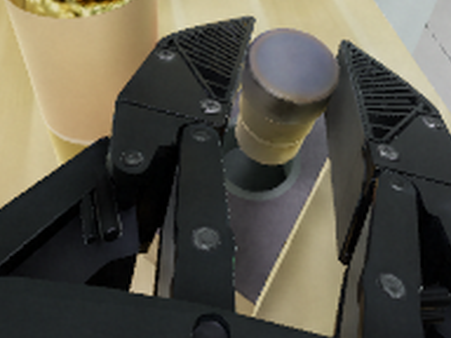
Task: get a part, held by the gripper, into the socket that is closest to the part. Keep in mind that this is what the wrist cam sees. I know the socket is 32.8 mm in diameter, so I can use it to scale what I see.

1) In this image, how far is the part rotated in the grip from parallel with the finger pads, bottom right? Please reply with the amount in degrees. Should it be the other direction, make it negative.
1
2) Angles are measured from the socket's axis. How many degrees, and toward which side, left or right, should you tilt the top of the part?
4 degrees, left
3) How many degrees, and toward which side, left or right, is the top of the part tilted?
4 degrees, right
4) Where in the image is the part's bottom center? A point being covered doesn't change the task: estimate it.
(268, 134)
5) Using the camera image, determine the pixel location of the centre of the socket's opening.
(255, 153)
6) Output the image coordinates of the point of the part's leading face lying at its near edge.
(262, 164)
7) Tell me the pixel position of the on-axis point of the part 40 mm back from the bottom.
(289, 70)
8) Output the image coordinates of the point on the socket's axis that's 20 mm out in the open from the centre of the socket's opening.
(261, 127)
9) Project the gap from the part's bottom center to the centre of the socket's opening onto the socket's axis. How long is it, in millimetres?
16.7 mm
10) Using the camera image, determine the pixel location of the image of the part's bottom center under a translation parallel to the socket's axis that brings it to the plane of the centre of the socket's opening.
(263, 155)
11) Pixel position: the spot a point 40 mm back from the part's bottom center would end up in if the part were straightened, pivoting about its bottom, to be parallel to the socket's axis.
(282, 70)
